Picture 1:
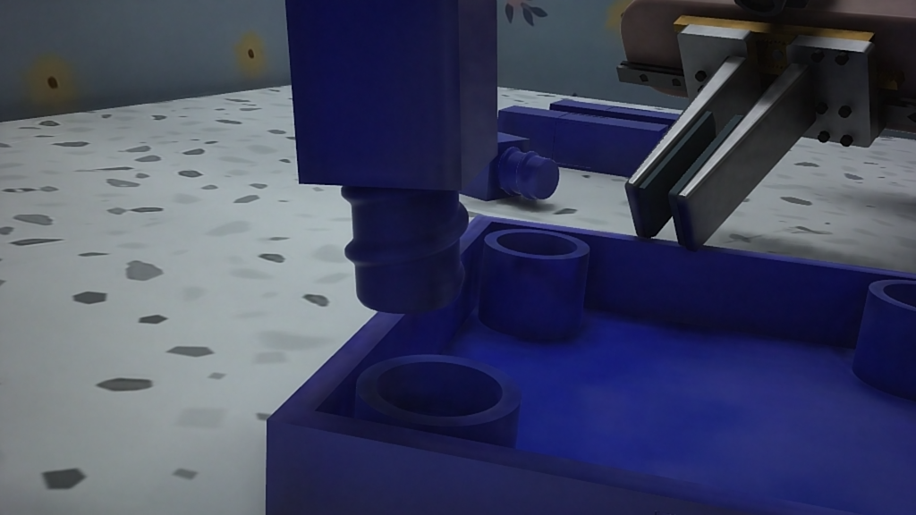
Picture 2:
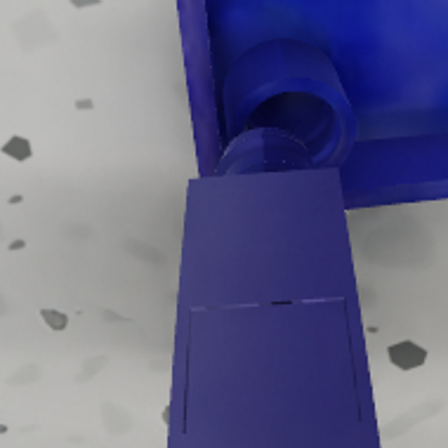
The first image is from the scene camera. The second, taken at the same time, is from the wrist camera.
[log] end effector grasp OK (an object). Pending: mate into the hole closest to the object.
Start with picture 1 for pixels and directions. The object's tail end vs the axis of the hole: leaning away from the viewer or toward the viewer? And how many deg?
toward, 1 degree
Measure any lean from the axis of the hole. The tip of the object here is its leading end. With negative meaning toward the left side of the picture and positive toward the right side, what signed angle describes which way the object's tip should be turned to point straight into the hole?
-5°
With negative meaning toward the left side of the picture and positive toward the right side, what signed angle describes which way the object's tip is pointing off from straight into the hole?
+5°
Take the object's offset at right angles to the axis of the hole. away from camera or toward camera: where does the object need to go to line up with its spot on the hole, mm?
toward camera, 5.0 mm
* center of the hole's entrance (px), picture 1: (439, 387)
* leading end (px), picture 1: (409, 295)
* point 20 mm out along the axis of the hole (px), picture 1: (446, 291)
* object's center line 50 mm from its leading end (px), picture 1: (399, 35)
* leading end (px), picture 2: (266, 163)
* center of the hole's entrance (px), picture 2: (292, 135)
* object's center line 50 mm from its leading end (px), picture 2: (272, 314)
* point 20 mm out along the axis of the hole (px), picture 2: (303, 176)
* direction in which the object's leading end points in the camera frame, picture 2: [-0.07, -0.68, 0.73]
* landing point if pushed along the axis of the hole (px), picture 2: (259, 128)
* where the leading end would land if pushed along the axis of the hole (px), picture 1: (404, 374)
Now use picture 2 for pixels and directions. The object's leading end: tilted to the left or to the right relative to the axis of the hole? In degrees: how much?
right, 5 degrees
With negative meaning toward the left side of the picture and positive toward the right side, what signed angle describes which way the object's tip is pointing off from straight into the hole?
+5°
